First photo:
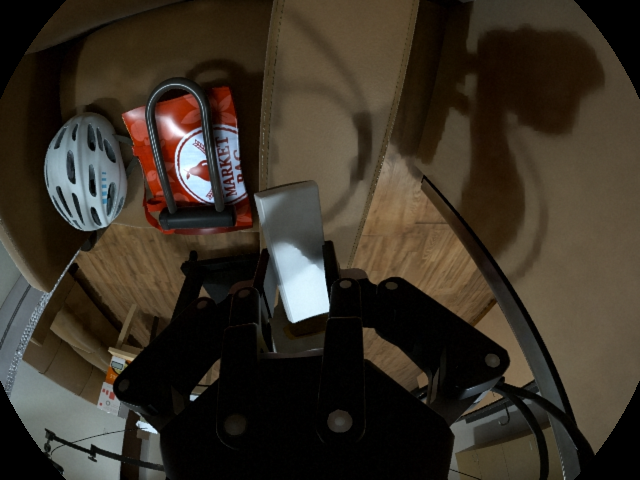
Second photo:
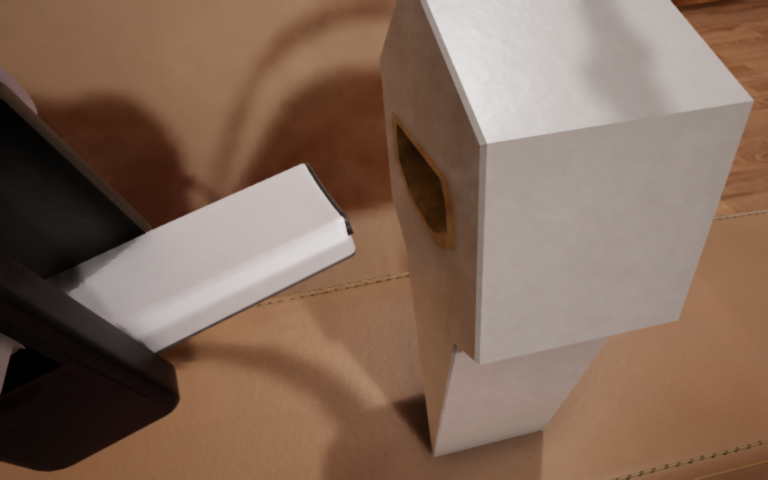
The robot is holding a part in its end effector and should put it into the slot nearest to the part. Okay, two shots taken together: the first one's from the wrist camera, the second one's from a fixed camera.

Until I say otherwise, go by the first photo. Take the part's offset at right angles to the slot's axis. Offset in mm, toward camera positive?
2 mm
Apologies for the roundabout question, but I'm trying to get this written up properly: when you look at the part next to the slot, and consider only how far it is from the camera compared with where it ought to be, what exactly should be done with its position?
Move it farther from the camera
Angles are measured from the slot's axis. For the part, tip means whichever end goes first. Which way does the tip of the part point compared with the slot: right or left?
Right
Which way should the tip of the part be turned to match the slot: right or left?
Left
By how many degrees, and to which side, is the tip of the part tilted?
15° to the right
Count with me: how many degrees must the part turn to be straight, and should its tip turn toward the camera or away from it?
6 degrees, away from the camera.
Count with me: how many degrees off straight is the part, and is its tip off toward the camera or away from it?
6 degrees, toward the camera.
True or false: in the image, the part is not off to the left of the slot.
False
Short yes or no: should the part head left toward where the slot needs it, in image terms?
No
